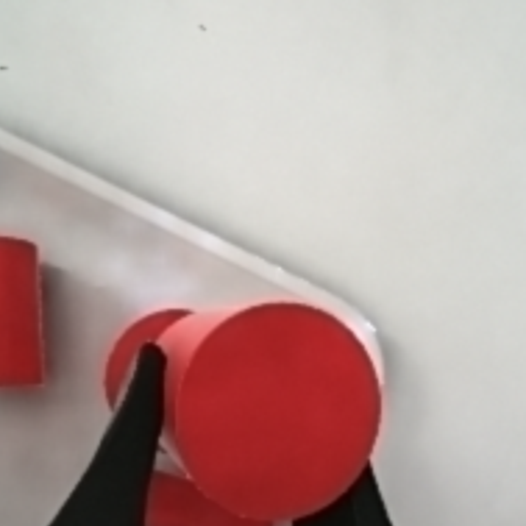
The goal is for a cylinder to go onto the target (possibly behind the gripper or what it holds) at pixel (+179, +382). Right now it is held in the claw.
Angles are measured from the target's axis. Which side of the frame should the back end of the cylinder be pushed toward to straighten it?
Left

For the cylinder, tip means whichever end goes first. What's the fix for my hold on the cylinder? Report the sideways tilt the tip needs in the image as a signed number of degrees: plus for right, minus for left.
6.4°

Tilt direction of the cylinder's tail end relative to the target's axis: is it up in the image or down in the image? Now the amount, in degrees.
5.2 deg down

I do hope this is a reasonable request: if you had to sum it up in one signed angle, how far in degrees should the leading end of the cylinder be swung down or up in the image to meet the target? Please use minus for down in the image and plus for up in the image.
-5.2°

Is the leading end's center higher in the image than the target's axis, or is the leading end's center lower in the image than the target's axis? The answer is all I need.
lower

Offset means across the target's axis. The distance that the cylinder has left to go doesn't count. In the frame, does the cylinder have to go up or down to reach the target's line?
It has to go up in the frame.

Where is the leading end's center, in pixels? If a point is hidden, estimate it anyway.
(221, 390)

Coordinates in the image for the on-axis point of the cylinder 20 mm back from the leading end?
(242, 398)

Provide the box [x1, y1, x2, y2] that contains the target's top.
[105, 308, 250, 454]

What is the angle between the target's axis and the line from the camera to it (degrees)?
4.6

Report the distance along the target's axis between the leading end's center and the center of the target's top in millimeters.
Unclear when looking along the axis: about 15 to 34 mm. A look from the side would settle it.

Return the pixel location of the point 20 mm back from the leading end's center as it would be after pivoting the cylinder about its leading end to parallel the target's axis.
(233, 391)

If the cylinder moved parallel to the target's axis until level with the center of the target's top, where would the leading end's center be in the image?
(211, 389)

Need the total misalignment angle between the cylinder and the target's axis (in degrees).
8.3
